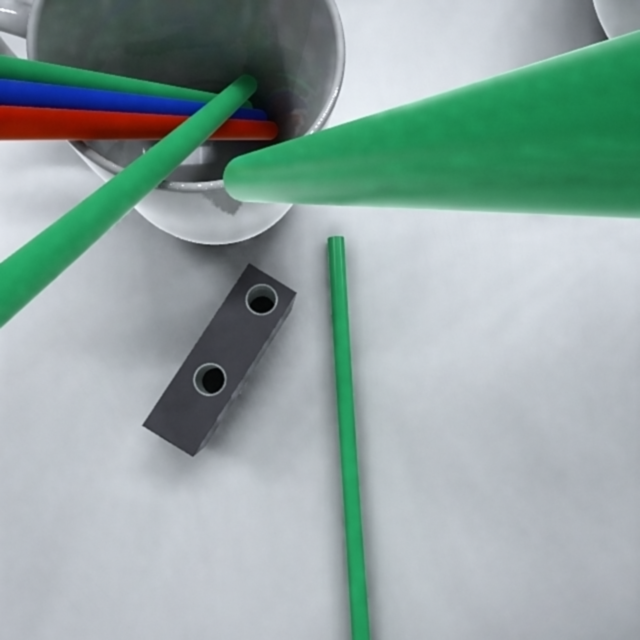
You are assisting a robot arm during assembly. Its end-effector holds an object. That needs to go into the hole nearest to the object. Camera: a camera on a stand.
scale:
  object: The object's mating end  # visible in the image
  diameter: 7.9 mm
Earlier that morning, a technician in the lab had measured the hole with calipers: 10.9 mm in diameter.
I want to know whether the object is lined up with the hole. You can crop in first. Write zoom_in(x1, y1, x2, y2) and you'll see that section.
zoom_in(70, 30, 400, 360)
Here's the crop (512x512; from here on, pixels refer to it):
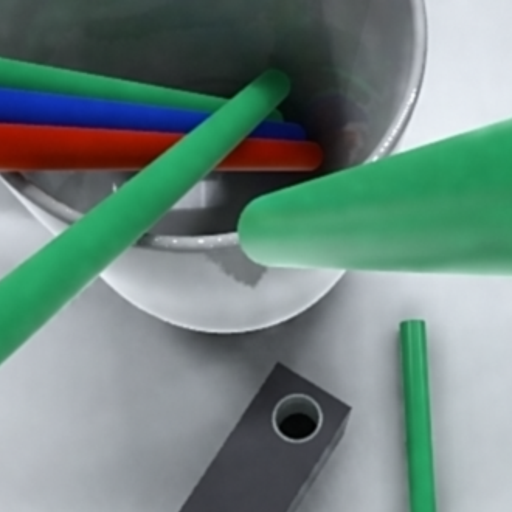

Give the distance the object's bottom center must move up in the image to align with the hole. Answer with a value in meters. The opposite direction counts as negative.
-0.0008

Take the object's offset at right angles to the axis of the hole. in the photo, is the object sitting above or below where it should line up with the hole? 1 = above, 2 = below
1

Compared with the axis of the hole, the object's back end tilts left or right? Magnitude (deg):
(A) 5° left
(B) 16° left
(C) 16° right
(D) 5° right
C

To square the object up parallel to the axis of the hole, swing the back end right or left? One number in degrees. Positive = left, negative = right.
16

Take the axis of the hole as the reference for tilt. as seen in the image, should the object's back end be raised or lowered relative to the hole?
it should be raised.
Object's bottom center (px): (272, 230)
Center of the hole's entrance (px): (297, 418)
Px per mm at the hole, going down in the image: 4.0
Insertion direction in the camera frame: [-0.10, 0.14, 0.99]
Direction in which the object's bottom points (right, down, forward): [-0.36, -0.21, 0.91]

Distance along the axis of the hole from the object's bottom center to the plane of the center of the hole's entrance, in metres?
Can't tell exactly when looking along the axis: about 0.0940 to 0.1160 m. A look from the side would help.
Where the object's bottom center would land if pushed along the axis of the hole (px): (288, 414)
